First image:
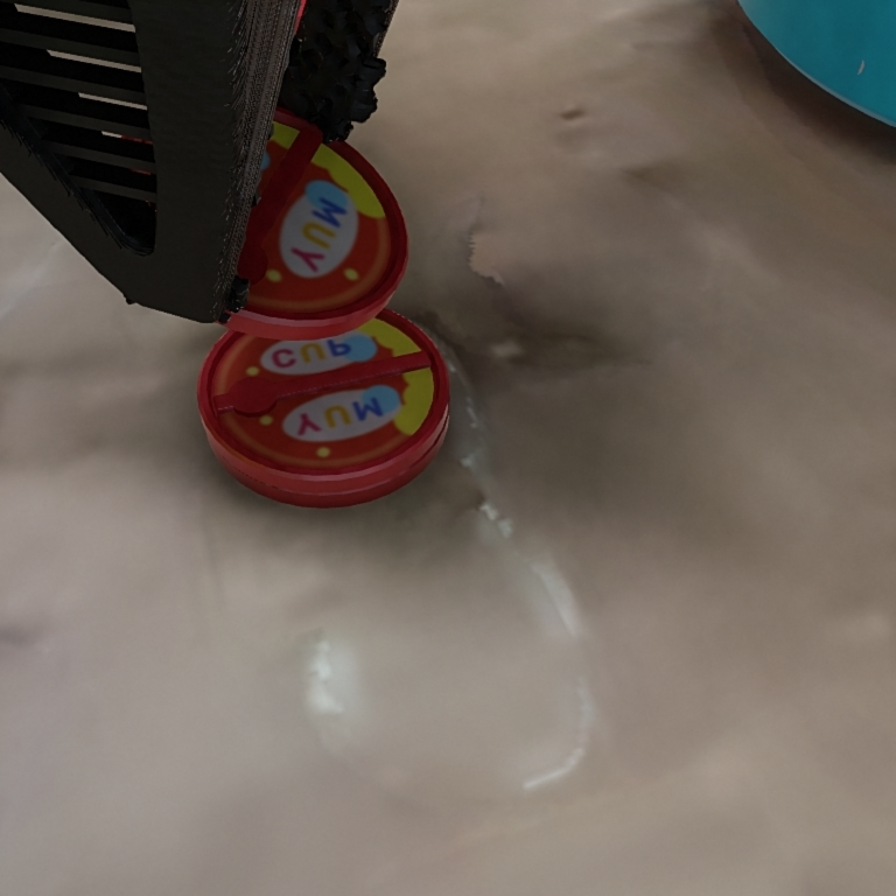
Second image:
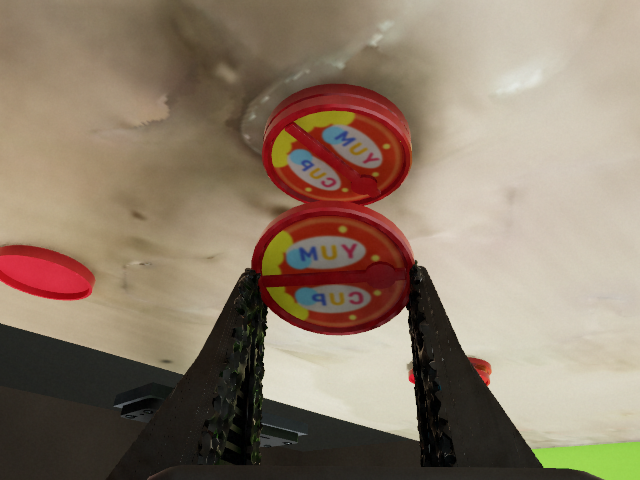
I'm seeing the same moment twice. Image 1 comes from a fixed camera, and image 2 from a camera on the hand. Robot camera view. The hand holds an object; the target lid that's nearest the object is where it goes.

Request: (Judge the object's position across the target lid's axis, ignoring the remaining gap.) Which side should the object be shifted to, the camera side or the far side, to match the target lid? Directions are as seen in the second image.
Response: The camera side, 9.6 mm.
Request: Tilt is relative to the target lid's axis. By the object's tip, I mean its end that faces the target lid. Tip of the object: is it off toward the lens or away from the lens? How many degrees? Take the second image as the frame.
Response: Away from the lens, 21°
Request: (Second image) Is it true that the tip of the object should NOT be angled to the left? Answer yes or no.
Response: no
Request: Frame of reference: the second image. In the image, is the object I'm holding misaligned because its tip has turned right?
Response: Yes
